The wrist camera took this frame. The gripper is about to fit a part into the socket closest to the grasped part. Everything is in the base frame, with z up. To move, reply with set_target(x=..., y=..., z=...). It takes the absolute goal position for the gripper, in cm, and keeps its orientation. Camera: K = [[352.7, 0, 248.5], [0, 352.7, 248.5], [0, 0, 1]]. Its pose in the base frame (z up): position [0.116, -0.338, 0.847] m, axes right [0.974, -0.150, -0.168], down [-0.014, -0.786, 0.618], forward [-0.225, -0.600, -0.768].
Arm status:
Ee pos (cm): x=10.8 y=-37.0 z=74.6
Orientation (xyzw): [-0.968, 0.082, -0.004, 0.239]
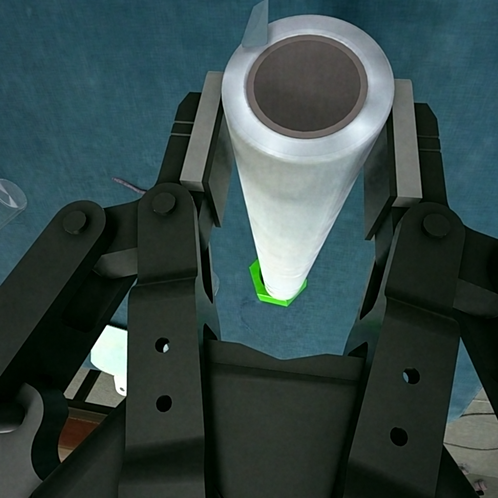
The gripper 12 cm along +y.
set_target(x=10.8, y=-25.0, z=74.6)
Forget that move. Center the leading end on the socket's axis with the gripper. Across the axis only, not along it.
set_target(x=10.2, y=-36.4, z=73.8)
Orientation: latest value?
[-0.968, 0.082, -0.004, 0.239]
